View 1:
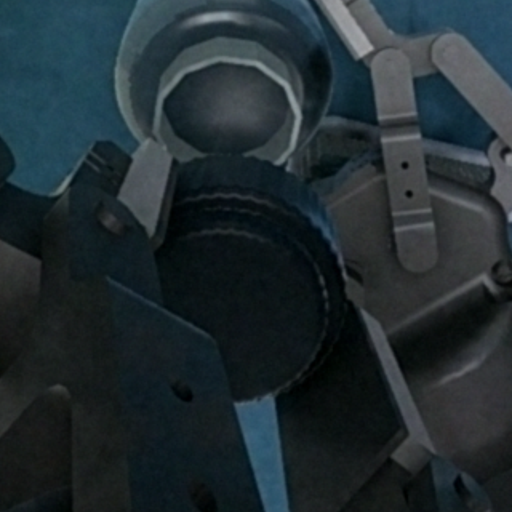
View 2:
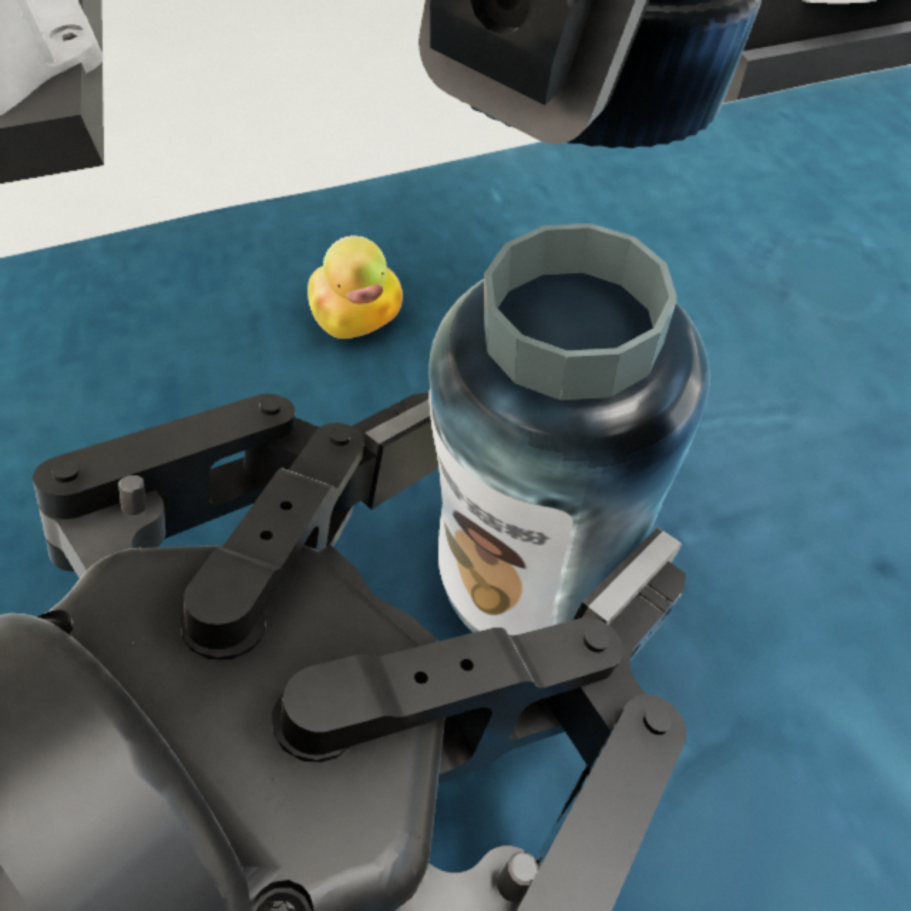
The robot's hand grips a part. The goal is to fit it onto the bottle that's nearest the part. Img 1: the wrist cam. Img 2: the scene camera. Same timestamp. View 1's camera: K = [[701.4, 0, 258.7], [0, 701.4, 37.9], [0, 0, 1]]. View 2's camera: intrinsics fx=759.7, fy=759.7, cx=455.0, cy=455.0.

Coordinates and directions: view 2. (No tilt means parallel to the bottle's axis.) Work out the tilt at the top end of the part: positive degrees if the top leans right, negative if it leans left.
+7°
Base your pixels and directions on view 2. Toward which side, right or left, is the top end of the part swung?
right
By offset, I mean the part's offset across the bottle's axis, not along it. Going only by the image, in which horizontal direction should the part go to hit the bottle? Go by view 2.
Rightward
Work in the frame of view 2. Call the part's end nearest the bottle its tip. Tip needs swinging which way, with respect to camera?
Away from the camera.
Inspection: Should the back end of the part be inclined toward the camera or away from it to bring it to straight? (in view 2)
The back end should be inclined 8° toward the camera.
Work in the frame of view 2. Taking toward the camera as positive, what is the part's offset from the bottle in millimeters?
1.9 mm
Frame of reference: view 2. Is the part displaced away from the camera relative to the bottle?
No
